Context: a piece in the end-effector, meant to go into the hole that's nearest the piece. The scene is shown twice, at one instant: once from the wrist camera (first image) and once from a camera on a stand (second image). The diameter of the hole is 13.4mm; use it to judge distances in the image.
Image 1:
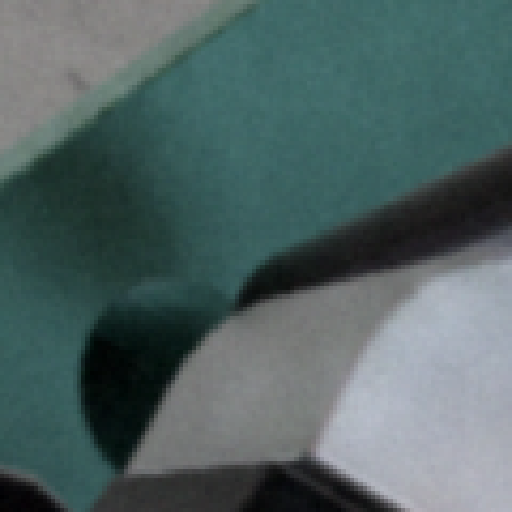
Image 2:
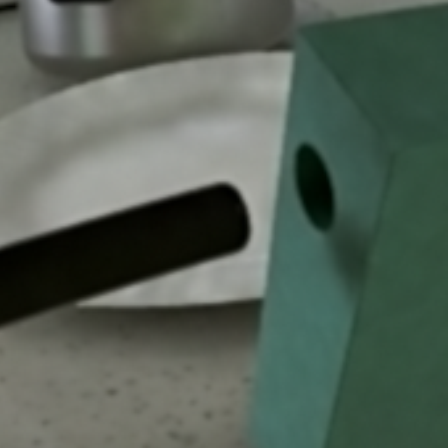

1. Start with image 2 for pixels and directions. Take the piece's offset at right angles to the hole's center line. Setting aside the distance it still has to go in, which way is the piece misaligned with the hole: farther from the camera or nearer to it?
Farther

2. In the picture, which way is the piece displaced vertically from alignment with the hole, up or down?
Down

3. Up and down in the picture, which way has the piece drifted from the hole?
Down
